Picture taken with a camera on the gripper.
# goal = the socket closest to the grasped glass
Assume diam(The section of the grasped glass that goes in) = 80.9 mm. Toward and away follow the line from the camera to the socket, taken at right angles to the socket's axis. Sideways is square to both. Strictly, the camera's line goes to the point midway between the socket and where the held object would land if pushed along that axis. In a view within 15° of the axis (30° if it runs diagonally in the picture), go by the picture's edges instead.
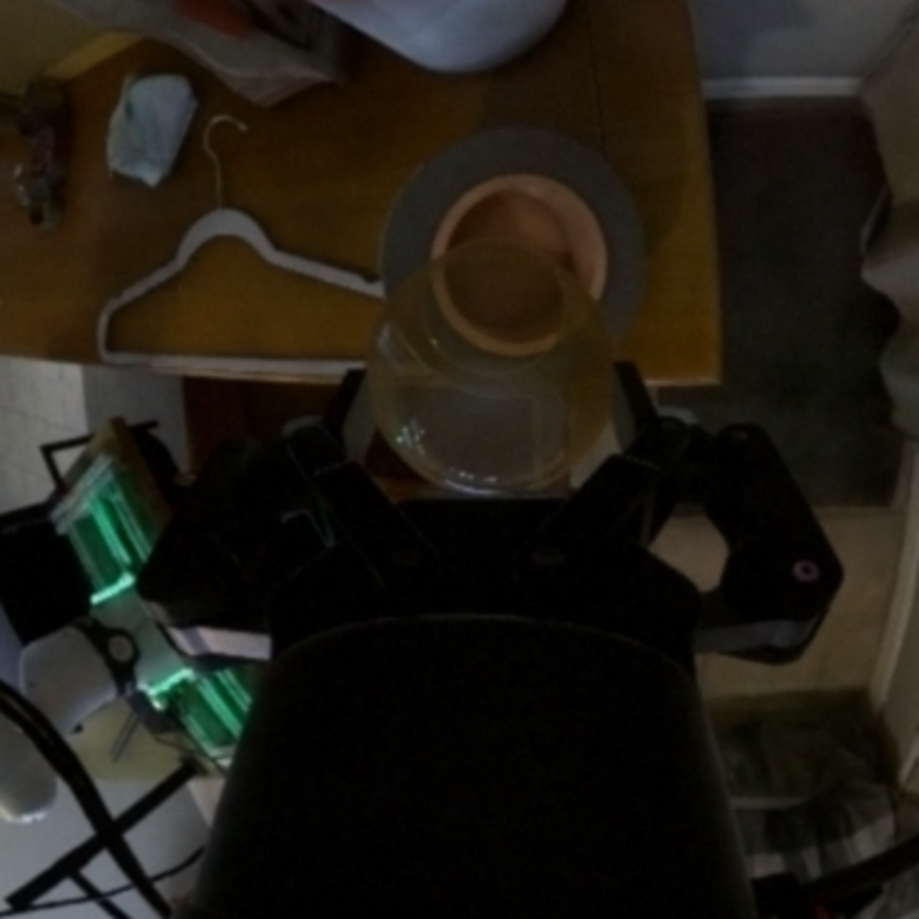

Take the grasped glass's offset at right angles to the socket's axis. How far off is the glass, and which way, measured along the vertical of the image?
25.4 mm toward the bottom
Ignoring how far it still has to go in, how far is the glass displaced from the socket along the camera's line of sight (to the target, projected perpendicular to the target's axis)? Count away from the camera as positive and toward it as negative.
-12.7 mm
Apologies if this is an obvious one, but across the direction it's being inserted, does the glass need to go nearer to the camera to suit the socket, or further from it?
further
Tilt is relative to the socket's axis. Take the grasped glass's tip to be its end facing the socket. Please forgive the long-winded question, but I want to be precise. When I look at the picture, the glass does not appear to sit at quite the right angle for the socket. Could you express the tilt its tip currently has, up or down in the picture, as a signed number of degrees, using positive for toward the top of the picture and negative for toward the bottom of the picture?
+15°
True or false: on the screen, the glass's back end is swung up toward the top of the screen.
False
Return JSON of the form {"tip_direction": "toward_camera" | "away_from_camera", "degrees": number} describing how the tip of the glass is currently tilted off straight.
{"tip_direction": "away_from_camera", "degrees": 7}
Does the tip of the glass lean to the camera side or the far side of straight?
It leans to the far side, by 7°.
